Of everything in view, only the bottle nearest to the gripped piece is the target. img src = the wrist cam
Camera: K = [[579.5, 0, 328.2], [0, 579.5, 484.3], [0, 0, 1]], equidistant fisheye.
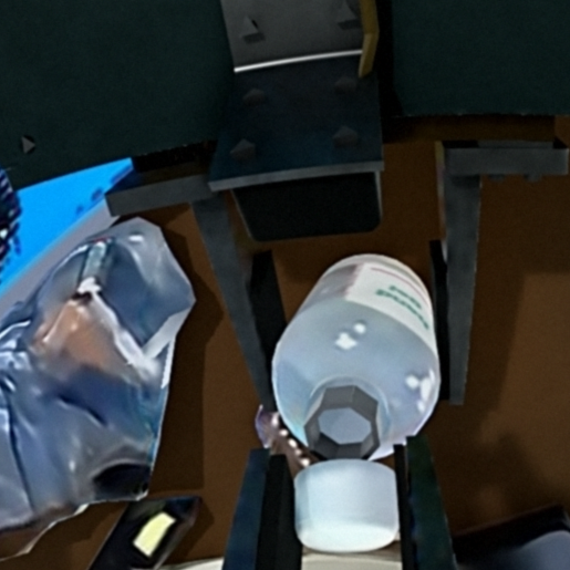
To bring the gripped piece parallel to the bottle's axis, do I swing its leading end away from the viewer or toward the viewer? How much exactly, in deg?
32.5 deg away
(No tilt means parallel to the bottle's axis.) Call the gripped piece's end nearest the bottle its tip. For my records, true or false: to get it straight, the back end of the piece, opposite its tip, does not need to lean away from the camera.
True
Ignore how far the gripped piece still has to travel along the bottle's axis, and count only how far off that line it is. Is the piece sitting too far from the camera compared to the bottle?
Yes
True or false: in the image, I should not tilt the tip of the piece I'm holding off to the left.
True
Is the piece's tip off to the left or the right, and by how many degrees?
The left, 11.6°
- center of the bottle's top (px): x=341, y=436
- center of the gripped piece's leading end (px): x=345, y=481
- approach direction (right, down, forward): [0.12, -0.54, 0.83]
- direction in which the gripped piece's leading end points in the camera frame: [-0.01, -0.92, 0.40]
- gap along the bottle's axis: 6.9 mm
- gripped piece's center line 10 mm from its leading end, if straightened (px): x=340, y=508
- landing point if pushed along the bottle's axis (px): x=348, y=465
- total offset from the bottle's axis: 7.3 mm
